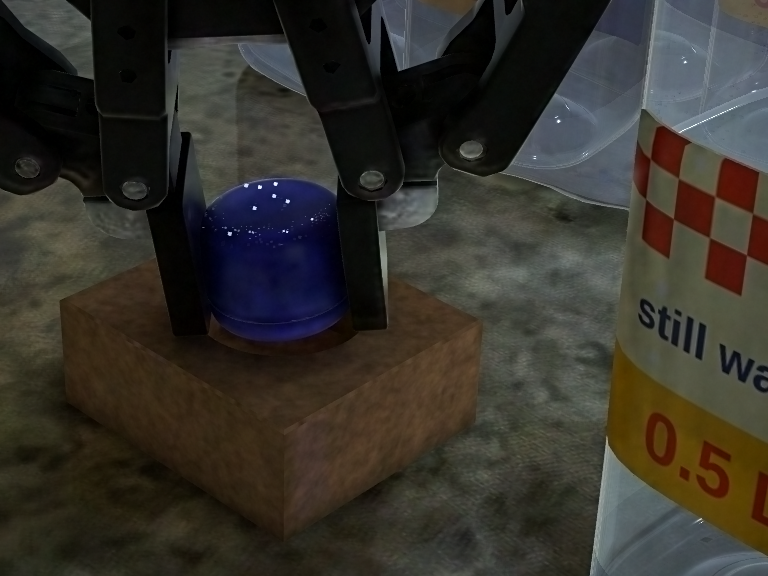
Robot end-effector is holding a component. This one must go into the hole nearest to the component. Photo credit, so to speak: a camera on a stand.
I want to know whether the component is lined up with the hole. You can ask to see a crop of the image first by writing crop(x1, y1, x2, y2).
crop(80, 110, 450, 480)
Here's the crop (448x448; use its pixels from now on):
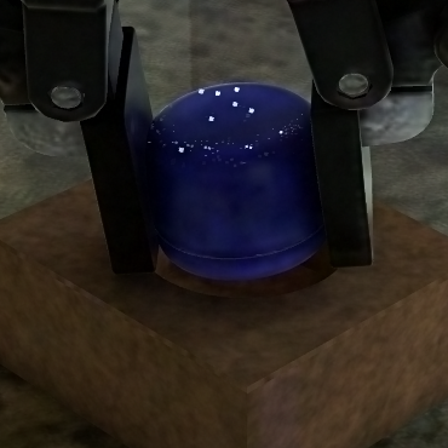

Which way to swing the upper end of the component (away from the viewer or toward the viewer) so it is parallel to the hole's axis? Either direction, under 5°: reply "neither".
neither

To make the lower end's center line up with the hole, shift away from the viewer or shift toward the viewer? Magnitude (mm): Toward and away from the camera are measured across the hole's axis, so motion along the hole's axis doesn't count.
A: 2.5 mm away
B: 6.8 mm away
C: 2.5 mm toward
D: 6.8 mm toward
B

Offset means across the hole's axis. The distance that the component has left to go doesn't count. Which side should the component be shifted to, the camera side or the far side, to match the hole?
The far side, 6.8 mm.

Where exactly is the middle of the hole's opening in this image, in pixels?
(244, 240)

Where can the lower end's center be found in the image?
(245, 236)

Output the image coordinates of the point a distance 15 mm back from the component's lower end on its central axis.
(237, 159)

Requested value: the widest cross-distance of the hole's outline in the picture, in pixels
213

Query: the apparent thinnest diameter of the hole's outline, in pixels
109

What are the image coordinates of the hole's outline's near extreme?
(243, 298)

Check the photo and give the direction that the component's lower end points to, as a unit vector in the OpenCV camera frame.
[0.06, 0.85, 0.52]

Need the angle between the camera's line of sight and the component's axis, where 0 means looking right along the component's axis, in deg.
58

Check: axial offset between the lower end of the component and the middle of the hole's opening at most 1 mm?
No

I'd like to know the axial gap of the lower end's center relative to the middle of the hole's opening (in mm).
4.8

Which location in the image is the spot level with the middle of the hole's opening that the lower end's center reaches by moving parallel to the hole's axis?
(245, 260)

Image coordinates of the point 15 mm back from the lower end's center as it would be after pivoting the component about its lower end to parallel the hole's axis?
(246, 158)
